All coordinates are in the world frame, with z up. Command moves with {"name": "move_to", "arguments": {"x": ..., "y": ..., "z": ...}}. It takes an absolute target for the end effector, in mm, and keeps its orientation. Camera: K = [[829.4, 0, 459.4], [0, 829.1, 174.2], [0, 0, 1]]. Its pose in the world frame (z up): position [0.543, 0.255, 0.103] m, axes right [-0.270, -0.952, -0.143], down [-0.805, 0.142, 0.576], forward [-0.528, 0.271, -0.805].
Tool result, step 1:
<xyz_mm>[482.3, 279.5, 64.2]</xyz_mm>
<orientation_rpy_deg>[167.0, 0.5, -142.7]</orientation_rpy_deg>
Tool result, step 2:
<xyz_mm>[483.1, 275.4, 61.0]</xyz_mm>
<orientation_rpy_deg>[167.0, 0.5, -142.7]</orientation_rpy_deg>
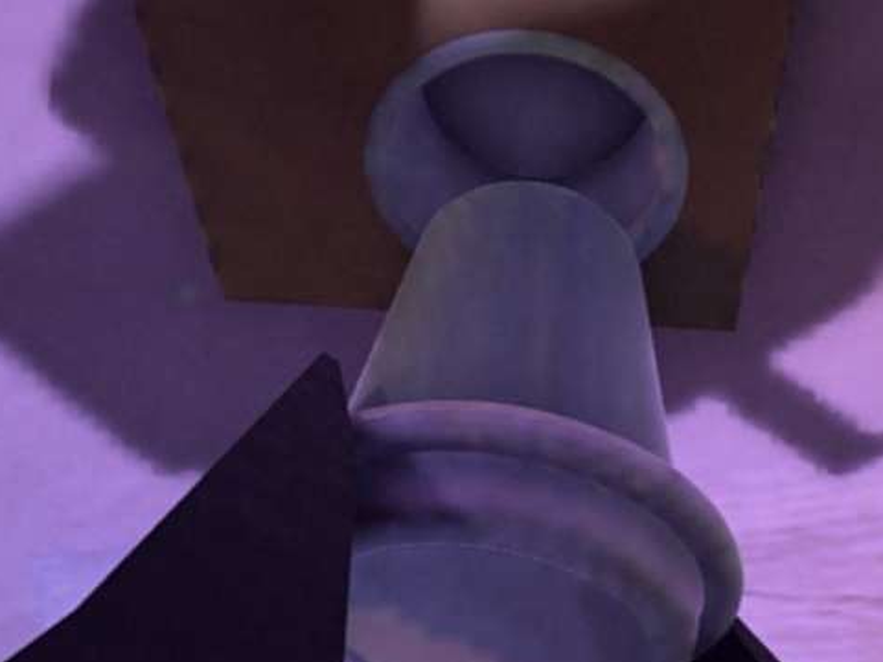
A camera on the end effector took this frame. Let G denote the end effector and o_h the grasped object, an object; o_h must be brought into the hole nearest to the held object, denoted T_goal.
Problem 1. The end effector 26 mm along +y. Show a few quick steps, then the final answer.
Now at [483.1, 275.4, 61.0]
Move by [0.0, 26.0, 0.0]
x: 483.1 + 0.0 = 483.1
y: 275.4 + 26.0 = 301.4
z: 61.0 + 0.0 = 61.0
Answer: {"name": "move_to", "arguments": {"x": 483.1, "y": 301.4, "z": 61.0}}
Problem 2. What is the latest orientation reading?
[167.0, 0.5, -142.7]
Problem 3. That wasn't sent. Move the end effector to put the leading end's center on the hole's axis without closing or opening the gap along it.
{"name": "move_to", "arguments": {"x": 491.9, "y": 274.4, "z": 61.0}}
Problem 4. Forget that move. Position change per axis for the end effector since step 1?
[0.8, -4.1, -3.2]
